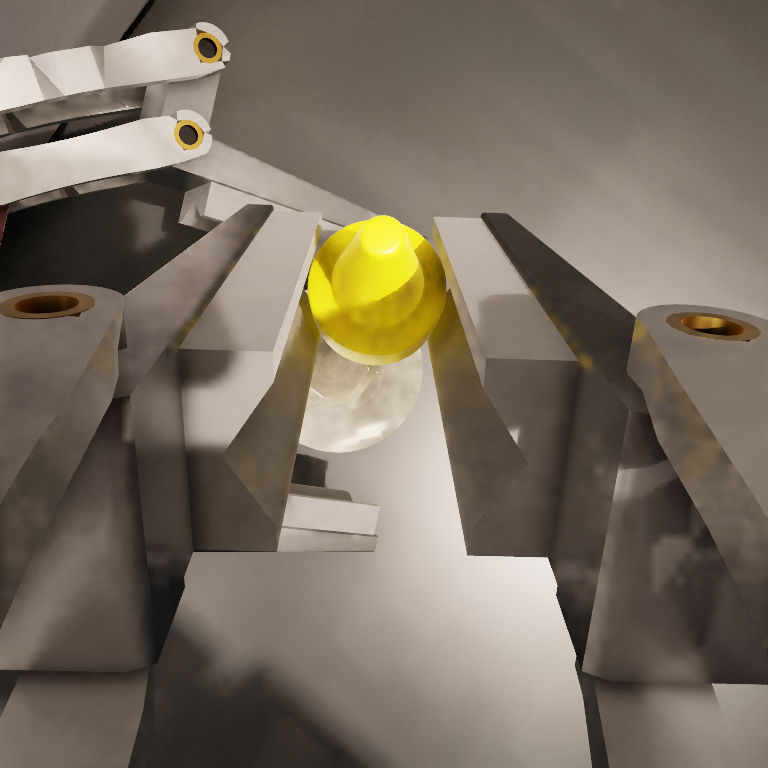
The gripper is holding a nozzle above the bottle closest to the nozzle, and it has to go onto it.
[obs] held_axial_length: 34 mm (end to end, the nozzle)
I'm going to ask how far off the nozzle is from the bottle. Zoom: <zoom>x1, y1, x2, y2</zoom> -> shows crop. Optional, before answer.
<zoom>150, 140, 520, 510</zoom>
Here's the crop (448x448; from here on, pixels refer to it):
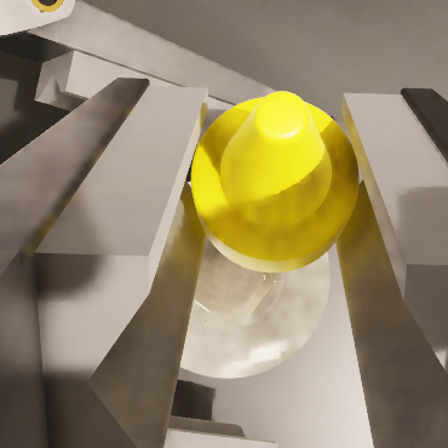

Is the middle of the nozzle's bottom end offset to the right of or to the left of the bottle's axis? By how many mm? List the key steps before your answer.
Leading end at [273, 197], bottle at [219, 266]
Gap along the axis ≈ 4.9 mm
Pushed straight on, it lands at [272, 201]
Its miss has a component of 52.5 px to the right
Scale that way ≈ 7.4 px/mm
Offset = 52.5 / 7.4 = 7.1 mm
So: right, 7.1 mm

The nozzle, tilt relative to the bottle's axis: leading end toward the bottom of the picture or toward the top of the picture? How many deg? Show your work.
Leading end at [273, 197]
30 mm back along its center line: [281, 128]
If it were straight, that would be at [279, 163]
The difference has a component of 35.0 px toward the top of the picture
At about 10.27 px/mm, that's 35.0 / 10.27 = 3.4 mm
Its back end leans asin(3.4 / 30) = 7° that way, so its leading end points toward the bottom of the picture
So: down, 7°

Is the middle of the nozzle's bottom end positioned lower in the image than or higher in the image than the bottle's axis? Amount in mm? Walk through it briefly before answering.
Leading end at [273, 197], bottle at [219, 266]
Gap along the axis ≈ 4.9 mm
Pushed straight on, it lands at [272, 201]
Its miss has a component of 64.7 px toward the top of the picture
Scale that way ≈ 7.39 px/mm
Offset = 64.7 / 7.39 = 8.8 mm
So: higher, 8.8 mm
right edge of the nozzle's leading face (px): [349, 198]
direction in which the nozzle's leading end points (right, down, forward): [-0.04, 0.12, 0.99]
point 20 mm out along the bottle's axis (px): [213, 259]
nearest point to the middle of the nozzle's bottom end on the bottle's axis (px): [218, 265]
